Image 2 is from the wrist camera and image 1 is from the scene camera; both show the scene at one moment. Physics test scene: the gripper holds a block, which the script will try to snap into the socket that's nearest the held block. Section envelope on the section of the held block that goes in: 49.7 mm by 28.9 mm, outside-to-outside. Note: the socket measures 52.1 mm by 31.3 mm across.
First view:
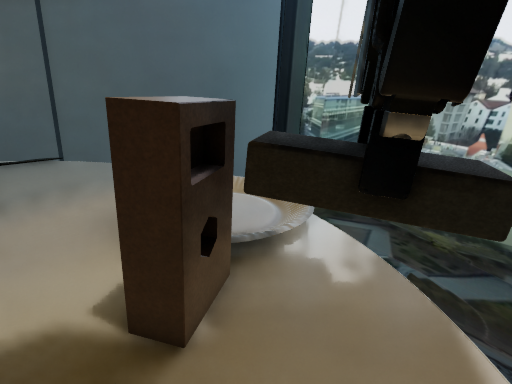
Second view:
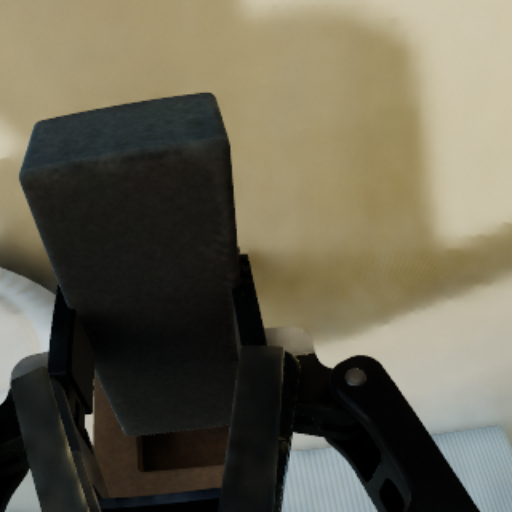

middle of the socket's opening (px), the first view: (210, 149)
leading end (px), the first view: (256, 158)
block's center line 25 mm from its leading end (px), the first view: (298, 165)
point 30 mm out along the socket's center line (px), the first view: (258, 155)
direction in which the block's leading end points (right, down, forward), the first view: [-0.96, -0.18, 0.20]
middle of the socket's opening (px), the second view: (192, 436)
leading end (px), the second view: (182, 403)
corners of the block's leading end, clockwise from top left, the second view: (124, 382), (236, 367), (246, 424), (125, 440)
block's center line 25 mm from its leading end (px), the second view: (175, 368)
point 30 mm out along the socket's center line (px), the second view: (185, 405)
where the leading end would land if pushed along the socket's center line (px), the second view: (189, 432)
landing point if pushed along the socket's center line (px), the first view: (210, 153)

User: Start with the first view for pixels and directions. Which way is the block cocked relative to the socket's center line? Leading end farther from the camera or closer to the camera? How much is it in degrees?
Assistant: 1 deg closer

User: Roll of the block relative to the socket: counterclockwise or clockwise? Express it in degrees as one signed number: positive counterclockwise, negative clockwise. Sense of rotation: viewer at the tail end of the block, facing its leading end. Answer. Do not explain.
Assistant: 1

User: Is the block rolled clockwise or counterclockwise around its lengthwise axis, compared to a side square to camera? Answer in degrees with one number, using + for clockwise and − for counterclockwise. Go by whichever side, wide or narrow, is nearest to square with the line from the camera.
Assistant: -14

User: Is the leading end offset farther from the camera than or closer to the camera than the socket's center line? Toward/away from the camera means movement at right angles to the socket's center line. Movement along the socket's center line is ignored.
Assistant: farther

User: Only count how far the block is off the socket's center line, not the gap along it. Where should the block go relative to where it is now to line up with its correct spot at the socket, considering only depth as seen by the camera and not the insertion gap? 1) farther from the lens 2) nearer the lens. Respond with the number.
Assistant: 2

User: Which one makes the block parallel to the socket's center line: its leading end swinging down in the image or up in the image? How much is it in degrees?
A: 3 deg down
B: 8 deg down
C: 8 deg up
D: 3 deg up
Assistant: A

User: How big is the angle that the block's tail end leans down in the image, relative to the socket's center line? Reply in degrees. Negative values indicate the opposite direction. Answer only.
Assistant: 3
